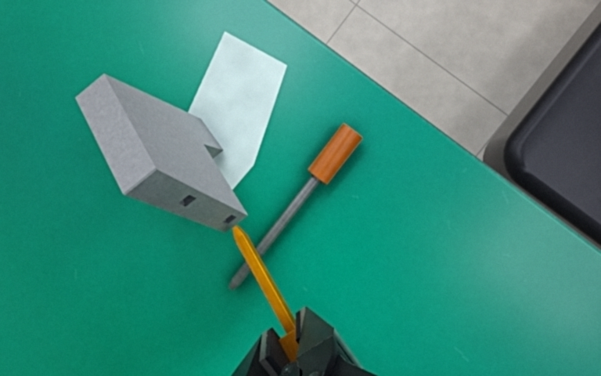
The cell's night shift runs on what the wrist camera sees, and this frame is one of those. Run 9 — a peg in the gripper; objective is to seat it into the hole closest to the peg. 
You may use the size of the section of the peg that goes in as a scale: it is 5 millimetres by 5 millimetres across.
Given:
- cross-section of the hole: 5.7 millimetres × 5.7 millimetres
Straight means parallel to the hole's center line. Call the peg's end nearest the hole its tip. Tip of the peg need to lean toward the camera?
No
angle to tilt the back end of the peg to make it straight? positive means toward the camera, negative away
+5.6°
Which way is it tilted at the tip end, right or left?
right
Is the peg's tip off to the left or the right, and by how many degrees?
The right, 1.7°
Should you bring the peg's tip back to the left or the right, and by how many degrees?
The left, 1.7°
